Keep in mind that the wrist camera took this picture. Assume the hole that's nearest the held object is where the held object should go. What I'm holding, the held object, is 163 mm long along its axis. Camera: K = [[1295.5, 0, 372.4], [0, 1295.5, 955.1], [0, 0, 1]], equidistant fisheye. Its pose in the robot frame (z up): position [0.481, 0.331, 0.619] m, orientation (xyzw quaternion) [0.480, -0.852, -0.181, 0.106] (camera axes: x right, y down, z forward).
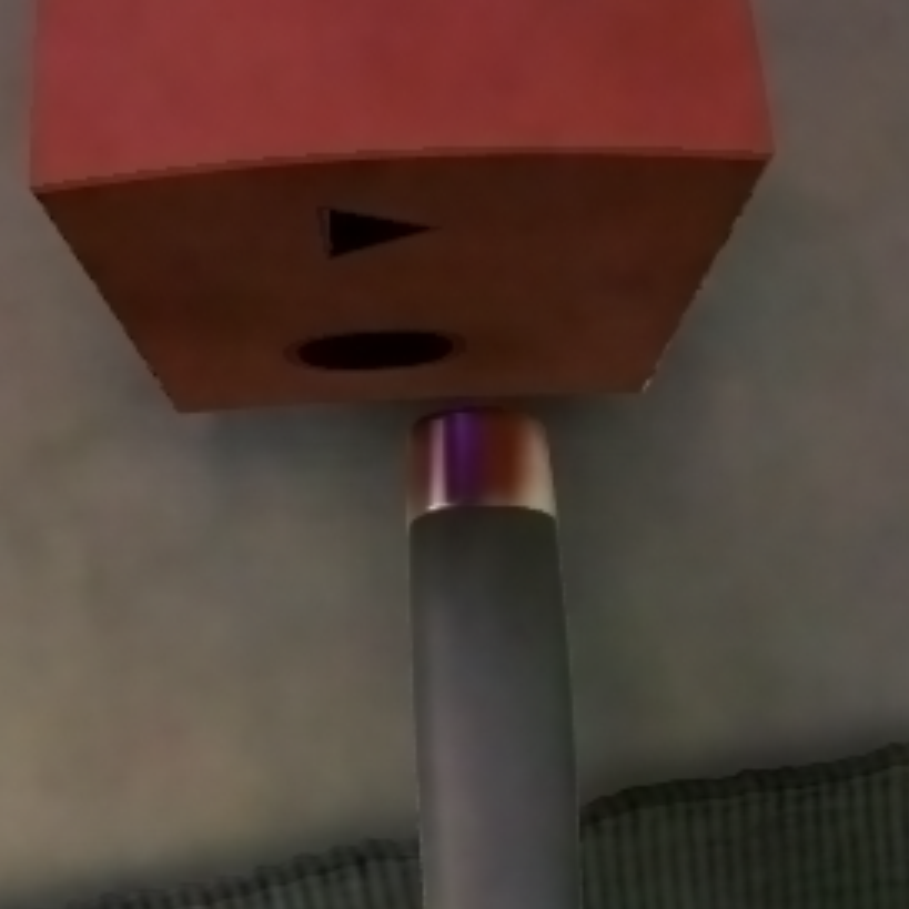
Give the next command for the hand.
Tilt the held object's rear end 19° to the far side, pivoting on its leading end. Shift the held object 0.0100 m left. Then guide it straight in.

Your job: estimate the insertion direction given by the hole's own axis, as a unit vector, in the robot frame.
[0.84, -0.46, -0.30]

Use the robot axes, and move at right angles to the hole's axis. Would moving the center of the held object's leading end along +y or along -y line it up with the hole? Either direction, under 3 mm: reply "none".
+y

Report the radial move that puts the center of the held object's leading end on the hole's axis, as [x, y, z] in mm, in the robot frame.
[4.5, 8.8, -0.9]

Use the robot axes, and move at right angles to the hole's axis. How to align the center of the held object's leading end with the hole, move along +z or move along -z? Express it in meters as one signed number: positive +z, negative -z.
-0.0009
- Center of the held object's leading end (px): (476,429)
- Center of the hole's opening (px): (375,351)
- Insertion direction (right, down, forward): [-0.04, -0.99, -0.12]
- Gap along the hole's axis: 0.0094 m
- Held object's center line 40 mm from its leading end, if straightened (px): (495,813)
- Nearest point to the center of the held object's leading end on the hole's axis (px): (379,435)
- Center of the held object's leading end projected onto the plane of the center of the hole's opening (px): (470,345)
